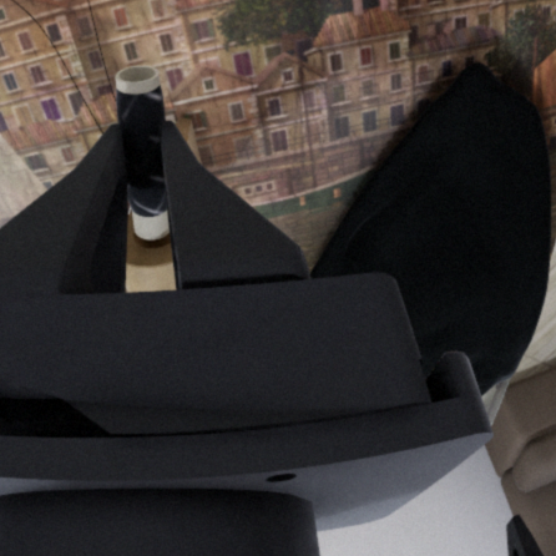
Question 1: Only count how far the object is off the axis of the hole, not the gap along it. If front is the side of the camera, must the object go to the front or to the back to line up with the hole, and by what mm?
To the back, 1.8 mm.
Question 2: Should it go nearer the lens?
No
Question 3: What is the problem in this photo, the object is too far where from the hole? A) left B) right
A
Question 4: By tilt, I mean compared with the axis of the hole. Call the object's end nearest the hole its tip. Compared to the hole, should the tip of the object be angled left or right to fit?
Right.
